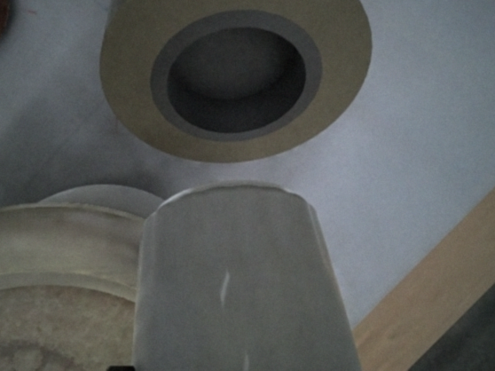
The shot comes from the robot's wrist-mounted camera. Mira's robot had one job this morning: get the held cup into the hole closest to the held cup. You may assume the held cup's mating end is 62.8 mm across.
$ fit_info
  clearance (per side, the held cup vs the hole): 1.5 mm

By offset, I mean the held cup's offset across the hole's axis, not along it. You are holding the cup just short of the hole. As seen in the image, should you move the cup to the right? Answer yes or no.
Yes
